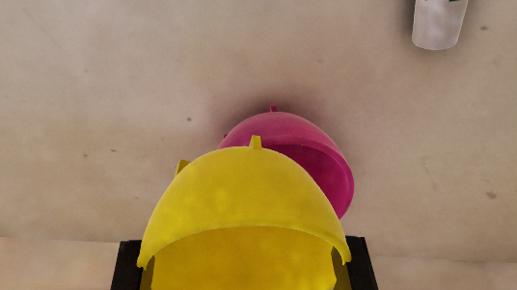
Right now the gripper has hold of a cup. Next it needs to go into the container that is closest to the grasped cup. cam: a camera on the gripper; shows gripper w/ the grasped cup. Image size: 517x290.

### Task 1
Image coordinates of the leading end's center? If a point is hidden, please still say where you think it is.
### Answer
(241,180)

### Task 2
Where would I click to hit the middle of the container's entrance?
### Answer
(279,199)

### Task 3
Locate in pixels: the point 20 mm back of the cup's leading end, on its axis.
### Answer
(243,232)

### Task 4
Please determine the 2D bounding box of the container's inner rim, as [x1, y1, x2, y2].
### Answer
[209, 144, 349, 244]

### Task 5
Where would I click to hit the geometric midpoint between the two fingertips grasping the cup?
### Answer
(243,241)

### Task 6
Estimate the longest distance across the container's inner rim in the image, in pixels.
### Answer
140

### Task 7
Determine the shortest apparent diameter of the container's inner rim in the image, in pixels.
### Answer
99

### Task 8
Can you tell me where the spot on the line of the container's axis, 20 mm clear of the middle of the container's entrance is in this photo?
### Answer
(286,240)

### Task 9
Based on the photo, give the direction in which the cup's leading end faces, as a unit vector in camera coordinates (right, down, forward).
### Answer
[-0.06, -0.76, 0.65]

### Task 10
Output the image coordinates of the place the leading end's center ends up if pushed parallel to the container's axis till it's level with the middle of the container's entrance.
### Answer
(240,161)

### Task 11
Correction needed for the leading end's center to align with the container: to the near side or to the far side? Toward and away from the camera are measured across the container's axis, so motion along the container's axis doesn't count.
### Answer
far side

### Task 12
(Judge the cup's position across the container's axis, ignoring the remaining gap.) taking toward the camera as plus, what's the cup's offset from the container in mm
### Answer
+21.3 mm

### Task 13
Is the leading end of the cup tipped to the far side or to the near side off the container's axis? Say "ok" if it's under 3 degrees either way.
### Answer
near side

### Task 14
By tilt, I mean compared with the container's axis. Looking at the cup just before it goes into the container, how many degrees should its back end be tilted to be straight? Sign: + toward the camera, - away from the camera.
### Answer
+9.5°

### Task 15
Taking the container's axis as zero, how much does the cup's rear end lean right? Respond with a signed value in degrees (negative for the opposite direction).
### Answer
-1.5
